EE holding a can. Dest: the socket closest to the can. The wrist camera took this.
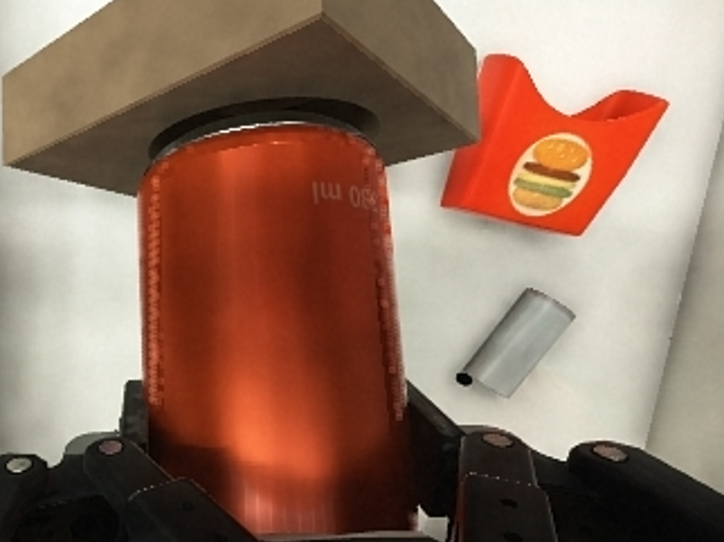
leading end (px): (253, 157)
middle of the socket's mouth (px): (259, 146)
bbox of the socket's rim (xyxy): [148, 97, 379, 180]
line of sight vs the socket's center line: 70.6°
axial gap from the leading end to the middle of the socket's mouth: 6.9 mm
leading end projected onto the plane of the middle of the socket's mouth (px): (252, 132)

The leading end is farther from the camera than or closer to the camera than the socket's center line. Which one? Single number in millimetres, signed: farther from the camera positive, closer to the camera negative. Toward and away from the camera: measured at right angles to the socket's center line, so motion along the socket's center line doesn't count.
-12.1

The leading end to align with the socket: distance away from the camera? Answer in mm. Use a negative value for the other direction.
+12.1

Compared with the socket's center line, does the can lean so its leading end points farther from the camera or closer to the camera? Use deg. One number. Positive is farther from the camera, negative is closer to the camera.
+5.1

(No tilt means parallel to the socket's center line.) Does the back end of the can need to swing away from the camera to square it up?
Yes

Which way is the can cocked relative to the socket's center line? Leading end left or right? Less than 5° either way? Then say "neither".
neither

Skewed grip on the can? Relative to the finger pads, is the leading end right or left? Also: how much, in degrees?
0.7° left
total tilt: 5.2°
